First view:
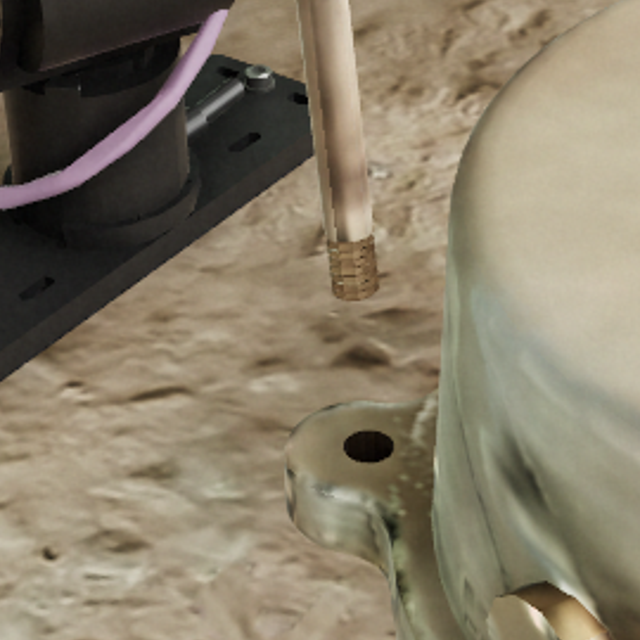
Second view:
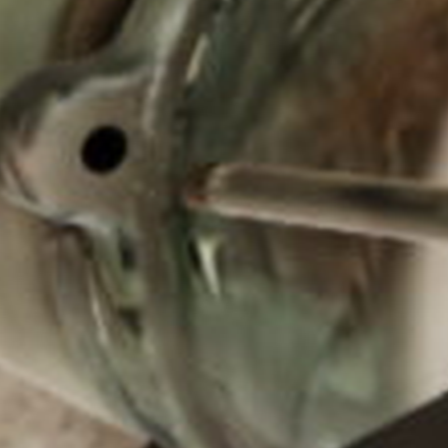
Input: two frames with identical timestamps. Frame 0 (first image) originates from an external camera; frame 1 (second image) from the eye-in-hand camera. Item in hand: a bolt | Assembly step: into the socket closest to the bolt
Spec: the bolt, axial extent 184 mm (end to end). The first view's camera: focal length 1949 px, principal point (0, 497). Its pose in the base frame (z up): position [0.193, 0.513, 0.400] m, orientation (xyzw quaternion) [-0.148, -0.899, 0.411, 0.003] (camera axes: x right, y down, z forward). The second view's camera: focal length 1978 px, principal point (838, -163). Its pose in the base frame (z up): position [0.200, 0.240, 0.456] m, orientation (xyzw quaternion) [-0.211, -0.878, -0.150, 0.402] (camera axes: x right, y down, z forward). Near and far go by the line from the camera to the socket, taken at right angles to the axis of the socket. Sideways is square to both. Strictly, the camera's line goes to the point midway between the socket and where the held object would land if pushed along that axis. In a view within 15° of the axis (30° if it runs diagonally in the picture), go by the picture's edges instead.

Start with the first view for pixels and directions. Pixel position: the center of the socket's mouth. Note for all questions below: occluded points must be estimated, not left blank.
(368, 446)
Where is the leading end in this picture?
(356, 292)
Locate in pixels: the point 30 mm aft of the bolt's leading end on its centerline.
(325, 32)
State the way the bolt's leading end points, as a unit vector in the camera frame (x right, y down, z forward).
[0.20, 0.84, 0.50]
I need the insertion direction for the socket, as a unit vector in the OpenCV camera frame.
[0.12, 0.74, 0.66]
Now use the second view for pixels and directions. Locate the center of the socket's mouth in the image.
(104, 149)
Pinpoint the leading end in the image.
(198, 184)
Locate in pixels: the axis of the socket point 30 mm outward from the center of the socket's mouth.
(253, 203)
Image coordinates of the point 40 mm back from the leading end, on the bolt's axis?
(387, 207)
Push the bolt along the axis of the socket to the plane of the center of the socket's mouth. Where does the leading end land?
(91, 145)
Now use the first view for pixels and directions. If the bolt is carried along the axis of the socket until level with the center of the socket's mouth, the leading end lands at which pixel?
(355, 442)
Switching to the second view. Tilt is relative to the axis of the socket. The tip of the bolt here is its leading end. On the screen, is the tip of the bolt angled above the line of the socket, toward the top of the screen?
No
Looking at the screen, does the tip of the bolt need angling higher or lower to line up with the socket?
Higher
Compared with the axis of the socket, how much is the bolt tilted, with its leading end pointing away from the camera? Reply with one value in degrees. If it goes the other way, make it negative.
11
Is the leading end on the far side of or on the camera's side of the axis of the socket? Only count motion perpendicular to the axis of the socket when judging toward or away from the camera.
camera's side
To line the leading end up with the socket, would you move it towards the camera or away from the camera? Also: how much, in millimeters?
away, 2 mm
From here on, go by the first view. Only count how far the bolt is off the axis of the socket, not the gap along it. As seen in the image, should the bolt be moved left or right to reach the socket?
Right
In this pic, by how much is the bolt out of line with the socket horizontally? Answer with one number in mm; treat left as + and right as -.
+2 mm
